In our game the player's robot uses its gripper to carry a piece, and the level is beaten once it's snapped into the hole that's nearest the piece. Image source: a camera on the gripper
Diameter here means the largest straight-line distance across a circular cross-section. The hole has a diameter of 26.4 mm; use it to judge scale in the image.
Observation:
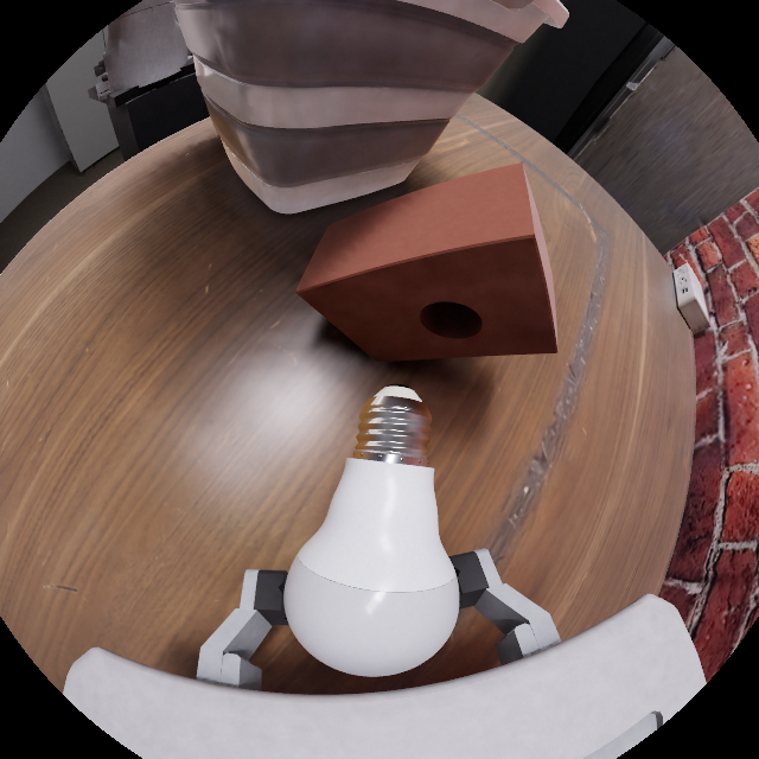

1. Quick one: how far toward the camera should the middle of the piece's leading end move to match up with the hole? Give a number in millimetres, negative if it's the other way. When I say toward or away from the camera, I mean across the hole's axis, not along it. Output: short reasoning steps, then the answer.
Leading end at (399, 385), hole at (450, 321)
Gap along the axis ≈ 33.6 mm
Pushed straight in, it lands at (417, 309)
Its miss has a component of 5.9 px toward the camera
Scale that way ≈ 1.39 px/mm
Offset = 5.9 / 1.39 = 4.2 mm
Answer: -4.2
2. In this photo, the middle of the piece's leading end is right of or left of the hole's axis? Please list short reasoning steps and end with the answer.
Leading end at (399, 385), hole at (450, 321)
Gap along the axis ≈ 33.6 mm
Pushed straight in, it lands at (417, 309)
Its miss has a component of 35.3 px left
Scale that way ≈ 2.46 px/mm
Offset = 35.3 / 2.46 = 14.3 mm
Answer: Left
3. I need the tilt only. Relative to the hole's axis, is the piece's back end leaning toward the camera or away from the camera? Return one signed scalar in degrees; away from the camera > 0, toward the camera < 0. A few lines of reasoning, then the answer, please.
If it were straight, the piece would be seen about 70° from end-on
It's seen about 74° from end-on
Its back end leans 74 - 70 = 4° away from the camera, so its leading end points toward the camera
Answer: 4
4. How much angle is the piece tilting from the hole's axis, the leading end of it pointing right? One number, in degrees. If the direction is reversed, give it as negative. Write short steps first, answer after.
Leading end at (399, 385)
50 mm back along its center line: (381, 528)
If it were straight, that would be at (364, 526)
The difference has a component of 16.2 px right
At about 3.04 px/mm, that's 16.2 / 3.04 = 5.3 mm
Its back end leans asin(5.3 / 50) = 6° that way, so its leading end points left
Answer: -6
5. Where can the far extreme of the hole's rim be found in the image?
(446, 337)
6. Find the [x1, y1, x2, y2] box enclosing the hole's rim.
[419, 301, 482, 338]
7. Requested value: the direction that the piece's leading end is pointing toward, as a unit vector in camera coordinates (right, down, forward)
[0.13, -0.95, 0.28]
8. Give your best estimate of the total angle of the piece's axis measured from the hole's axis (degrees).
8°
